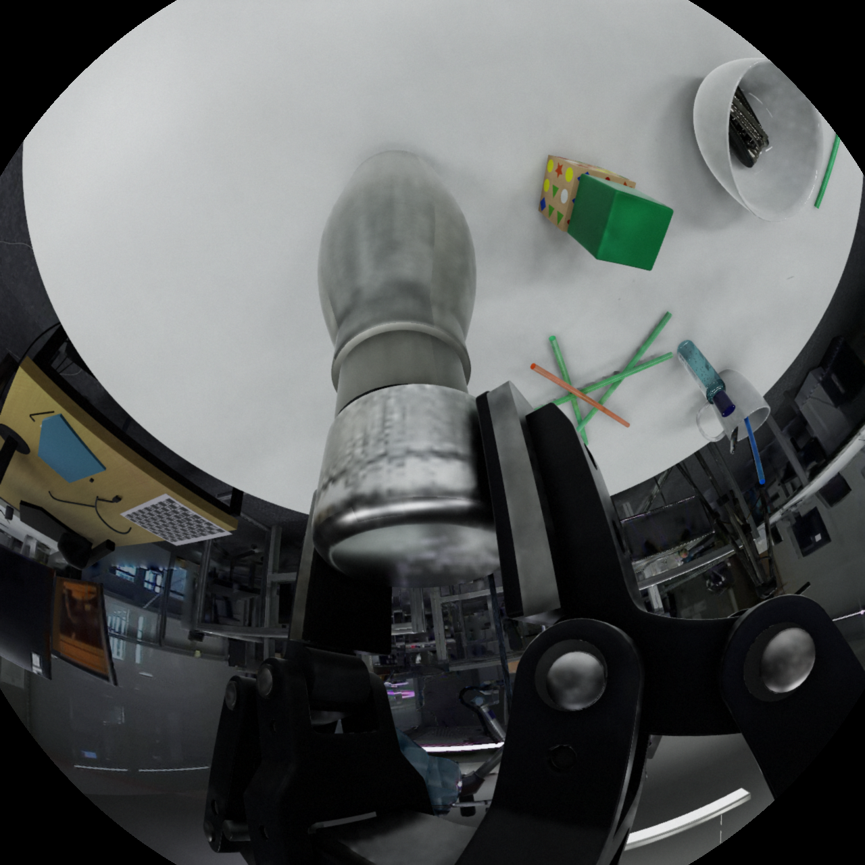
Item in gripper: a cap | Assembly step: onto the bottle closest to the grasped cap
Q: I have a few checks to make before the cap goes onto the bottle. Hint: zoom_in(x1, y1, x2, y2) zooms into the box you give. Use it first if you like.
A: zoom_in(220, 250, 550, 580)
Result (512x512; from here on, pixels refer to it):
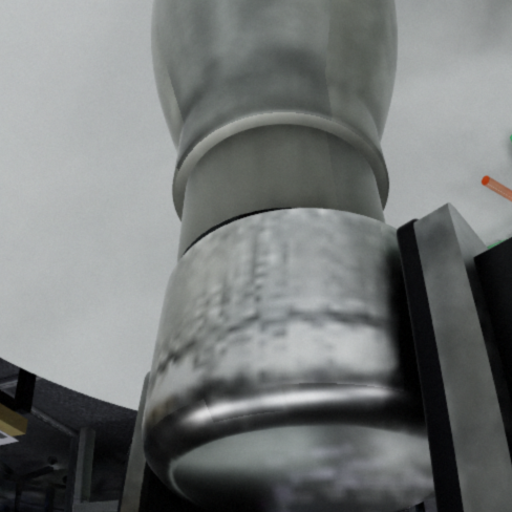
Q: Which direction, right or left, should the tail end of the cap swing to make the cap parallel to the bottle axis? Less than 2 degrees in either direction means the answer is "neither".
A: Right
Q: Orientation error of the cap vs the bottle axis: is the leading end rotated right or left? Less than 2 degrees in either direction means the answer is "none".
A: Right
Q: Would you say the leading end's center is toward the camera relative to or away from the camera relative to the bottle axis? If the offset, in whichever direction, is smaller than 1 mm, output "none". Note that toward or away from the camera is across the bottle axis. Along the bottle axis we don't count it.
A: none
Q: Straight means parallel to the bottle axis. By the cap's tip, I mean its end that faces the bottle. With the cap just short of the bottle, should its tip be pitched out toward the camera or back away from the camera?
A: Out toward the camera
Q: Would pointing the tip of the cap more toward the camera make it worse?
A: No
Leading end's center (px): (305, 308)
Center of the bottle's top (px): (286, 287)
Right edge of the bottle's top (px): (396, 279)
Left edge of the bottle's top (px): (176, 295)
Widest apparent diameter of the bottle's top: 222 px
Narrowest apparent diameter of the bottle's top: 138 px
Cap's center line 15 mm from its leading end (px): (307, 401)
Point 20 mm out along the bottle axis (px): (294, 414)
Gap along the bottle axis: 3.7 mm
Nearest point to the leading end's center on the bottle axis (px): (287, 308)
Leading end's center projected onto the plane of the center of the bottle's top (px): (303, 287)
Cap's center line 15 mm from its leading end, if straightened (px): (314, 405)
